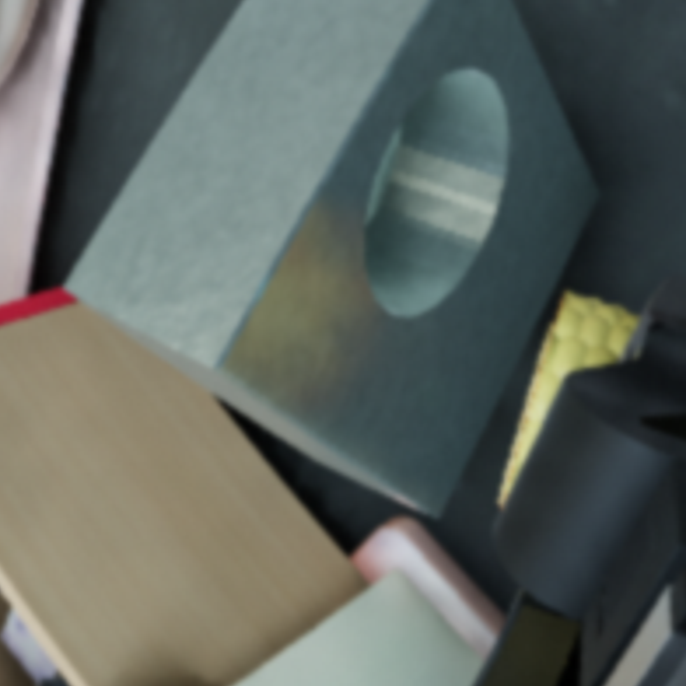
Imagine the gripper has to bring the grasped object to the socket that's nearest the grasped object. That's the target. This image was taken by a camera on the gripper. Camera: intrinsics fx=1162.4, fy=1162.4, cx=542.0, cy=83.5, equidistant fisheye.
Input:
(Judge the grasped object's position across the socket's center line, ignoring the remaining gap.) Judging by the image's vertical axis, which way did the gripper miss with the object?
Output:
Down

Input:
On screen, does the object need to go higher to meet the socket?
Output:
Yes

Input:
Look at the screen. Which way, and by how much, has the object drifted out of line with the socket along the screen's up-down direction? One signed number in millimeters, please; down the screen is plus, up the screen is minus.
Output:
+26.8 mm

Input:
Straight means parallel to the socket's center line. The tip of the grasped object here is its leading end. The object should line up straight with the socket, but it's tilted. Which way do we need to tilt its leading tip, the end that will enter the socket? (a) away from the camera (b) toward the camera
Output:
a

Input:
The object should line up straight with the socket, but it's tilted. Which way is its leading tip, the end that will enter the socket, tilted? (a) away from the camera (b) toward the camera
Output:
b

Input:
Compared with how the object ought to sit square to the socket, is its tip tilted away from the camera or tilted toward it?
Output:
Toward it
